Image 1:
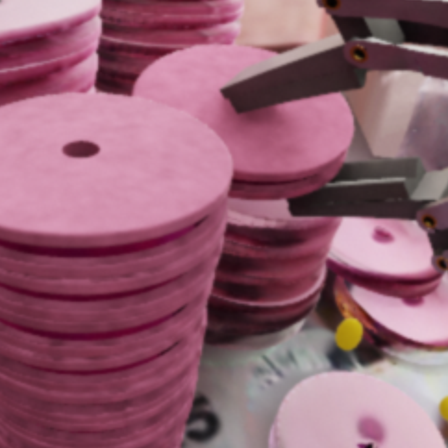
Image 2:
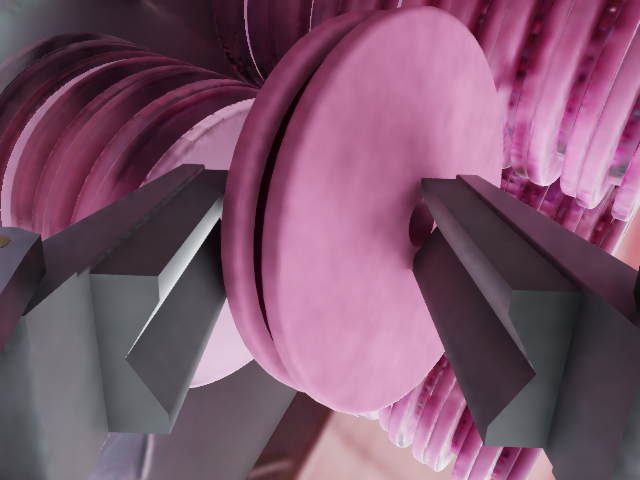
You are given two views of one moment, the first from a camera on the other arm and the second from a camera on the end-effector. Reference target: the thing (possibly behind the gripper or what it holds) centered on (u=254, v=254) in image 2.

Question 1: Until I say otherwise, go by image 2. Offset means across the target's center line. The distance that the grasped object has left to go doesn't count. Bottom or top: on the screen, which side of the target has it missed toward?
top
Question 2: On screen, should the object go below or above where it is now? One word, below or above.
below
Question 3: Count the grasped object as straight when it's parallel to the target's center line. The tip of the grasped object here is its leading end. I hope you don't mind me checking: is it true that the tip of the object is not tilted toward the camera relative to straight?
Yes
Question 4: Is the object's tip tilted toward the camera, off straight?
No.
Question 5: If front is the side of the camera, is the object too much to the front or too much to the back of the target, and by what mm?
Too much to the front, 11.0 mm.
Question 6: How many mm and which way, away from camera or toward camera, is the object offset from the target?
11.0 mm toward the camera.
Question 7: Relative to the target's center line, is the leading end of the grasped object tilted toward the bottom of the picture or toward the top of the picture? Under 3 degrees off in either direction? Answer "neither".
Down
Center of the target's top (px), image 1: (258, 167)
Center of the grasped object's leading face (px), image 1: (240, 128)
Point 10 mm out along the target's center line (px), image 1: (262, 149)
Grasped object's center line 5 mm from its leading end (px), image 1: (241, 119)
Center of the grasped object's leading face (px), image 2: (364, 211)
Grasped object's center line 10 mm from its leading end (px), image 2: (400, 218)
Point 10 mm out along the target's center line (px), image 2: (280, 269)
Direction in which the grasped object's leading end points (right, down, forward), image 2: [-0.75, -0.20, 0.62]
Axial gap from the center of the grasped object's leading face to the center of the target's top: 30.4 mm
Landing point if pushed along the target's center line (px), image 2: (271, 169)
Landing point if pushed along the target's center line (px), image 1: (230, 185)
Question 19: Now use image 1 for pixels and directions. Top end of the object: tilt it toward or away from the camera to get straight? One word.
away
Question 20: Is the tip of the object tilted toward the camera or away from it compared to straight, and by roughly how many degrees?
Away from the camera, 14°
